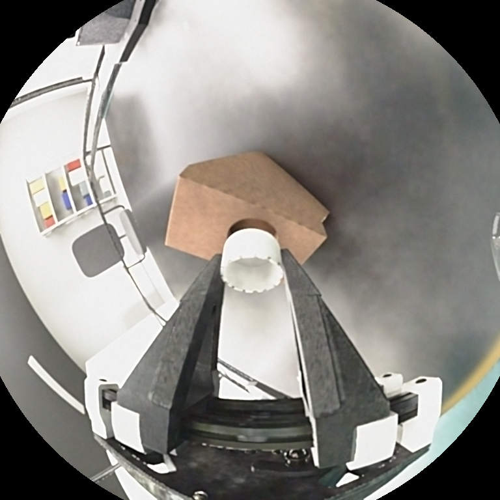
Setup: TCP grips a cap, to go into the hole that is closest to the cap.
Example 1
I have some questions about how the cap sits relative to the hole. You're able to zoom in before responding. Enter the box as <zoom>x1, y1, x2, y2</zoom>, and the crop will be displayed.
<zoom>190, 190, 300, 300</zoom>
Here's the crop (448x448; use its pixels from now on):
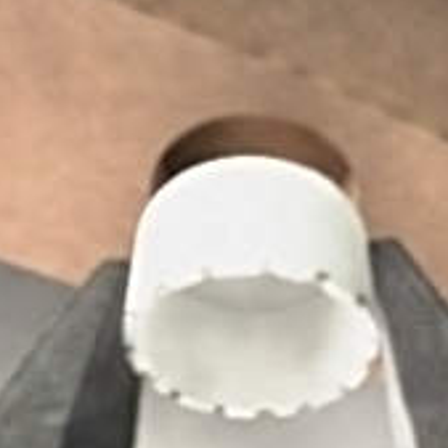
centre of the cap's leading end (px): (253, 239)
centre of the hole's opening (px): (253, 199)
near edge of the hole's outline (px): (258, 113)
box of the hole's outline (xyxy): [149, 113, 357, 271]
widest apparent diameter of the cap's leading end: 220 px
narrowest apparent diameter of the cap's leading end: 152 px
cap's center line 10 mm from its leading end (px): (252, 296)
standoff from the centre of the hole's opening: 13 mm
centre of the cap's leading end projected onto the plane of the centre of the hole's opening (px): (257, 179)
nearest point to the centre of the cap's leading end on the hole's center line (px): (249, 258)
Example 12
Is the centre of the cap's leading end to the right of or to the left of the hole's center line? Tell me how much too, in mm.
0 mm
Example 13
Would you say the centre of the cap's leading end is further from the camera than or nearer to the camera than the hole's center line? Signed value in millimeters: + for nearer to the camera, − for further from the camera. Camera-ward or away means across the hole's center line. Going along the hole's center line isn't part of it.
4
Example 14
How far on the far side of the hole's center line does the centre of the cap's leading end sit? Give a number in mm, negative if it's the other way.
-4
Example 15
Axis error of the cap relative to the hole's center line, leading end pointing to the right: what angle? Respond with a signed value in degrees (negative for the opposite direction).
-2
